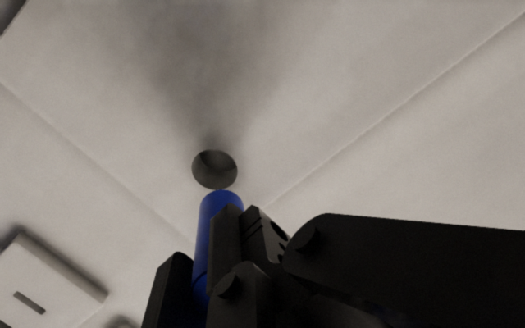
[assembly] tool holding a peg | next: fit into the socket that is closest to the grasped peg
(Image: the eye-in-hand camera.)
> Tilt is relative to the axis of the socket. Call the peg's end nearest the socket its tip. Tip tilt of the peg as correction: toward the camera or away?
As correction, the tip should be tilted 11° toward the camera.
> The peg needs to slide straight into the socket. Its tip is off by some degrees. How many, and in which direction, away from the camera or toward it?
11 degrees, away from the camera.
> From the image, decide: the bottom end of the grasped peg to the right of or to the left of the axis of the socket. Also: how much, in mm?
right, 6.8 mm
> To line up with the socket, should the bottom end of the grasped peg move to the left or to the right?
left
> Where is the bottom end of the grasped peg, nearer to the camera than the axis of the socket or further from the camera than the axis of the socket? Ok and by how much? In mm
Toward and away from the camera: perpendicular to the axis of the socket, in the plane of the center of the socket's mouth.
further, 7.6 mm
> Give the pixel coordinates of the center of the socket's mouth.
[214, 170]
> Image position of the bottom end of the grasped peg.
[221, 209]
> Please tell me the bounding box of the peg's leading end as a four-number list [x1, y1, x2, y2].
[199, 189, 244, 229]
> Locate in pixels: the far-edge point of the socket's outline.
[208, 188]
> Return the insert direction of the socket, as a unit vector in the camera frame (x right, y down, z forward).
[0.08, -0.47, 0.88]
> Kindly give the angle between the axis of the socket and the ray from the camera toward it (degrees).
31 degrees
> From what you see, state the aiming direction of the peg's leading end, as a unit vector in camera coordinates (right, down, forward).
[-0.09, -0.34, 0.94]
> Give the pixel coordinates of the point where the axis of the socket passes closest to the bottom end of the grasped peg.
[208, 186]
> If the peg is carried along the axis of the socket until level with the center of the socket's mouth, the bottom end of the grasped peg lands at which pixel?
[226, 192]
